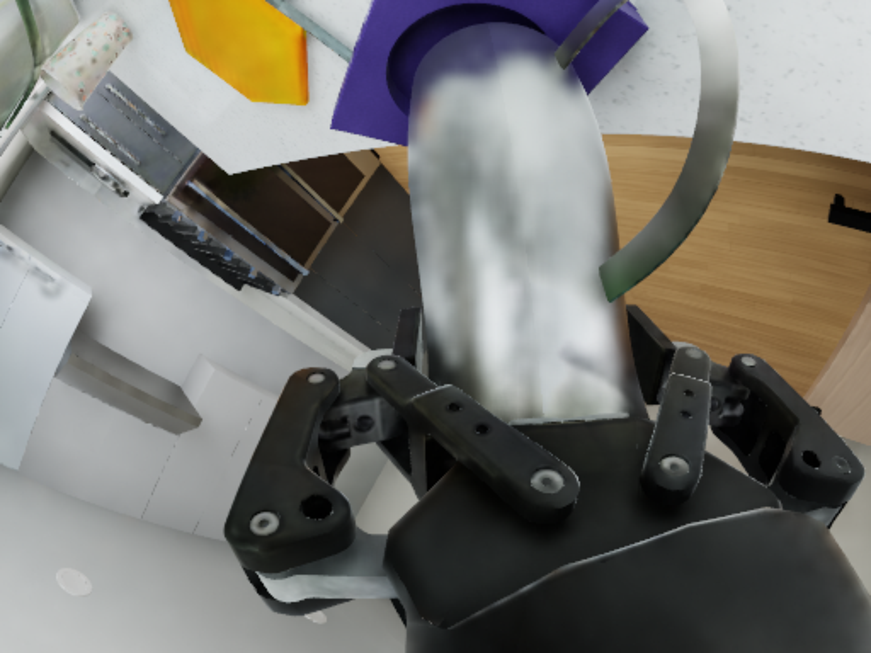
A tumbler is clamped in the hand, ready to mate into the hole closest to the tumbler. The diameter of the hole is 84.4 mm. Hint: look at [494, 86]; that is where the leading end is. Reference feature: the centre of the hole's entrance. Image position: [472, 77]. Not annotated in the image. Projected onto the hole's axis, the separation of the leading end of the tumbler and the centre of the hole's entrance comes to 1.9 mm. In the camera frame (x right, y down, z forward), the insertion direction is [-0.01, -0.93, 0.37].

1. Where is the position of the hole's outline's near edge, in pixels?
[459, 3]
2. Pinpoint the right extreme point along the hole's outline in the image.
[558, 69]
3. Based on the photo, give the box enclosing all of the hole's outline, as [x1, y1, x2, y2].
[386, 3, 557, 137]
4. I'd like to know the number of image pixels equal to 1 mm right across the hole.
2.1
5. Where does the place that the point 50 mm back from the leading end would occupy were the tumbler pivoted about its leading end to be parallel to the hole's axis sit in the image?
[505, 157]
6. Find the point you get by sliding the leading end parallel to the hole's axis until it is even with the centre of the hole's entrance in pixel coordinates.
[493, 84]
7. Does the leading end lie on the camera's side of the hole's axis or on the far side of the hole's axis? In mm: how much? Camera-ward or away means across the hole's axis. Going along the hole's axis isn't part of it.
Far side, 6.0 mm
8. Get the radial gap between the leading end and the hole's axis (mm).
11.3 mm
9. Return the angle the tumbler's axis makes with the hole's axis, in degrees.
1°
